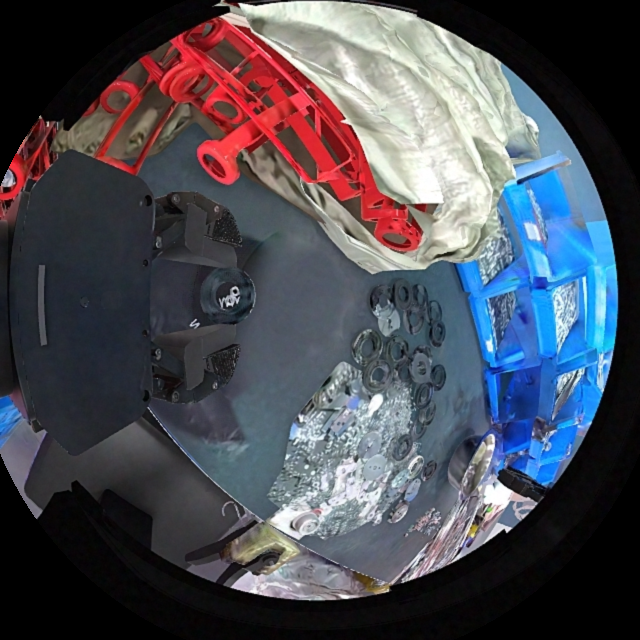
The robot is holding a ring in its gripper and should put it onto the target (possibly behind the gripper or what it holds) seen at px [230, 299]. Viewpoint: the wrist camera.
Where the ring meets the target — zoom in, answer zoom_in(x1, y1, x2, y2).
zoom_in(180, 250, 280, 350)
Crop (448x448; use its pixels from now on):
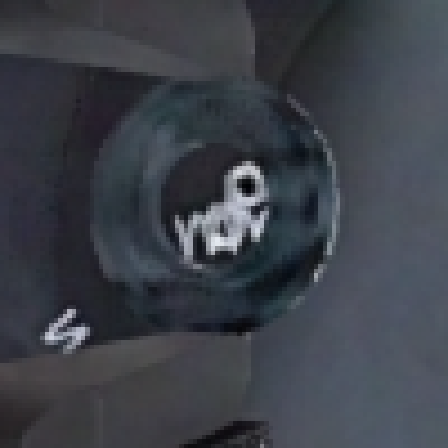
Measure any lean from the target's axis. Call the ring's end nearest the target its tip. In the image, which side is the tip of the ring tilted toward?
Right
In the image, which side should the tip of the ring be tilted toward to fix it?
Left
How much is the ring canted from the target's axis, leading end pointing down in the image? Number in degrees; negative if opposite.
-6
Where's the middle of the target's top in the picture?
(225, 223)
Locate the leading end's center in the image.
(216, 205)
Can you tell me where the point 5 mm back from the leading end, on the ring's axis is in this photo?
(207, 204)
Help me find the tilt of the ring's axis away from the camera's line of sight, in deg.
19
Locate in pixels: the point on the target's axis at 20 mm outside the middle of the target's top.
(240, 212)
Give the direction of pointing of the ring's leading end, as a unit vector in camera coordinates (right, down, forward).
[-0.04, -0.08, 1.00]
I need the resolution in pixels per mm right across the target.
4.7
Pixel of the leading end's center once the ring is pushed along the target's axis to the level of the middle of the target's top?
(200, 220)
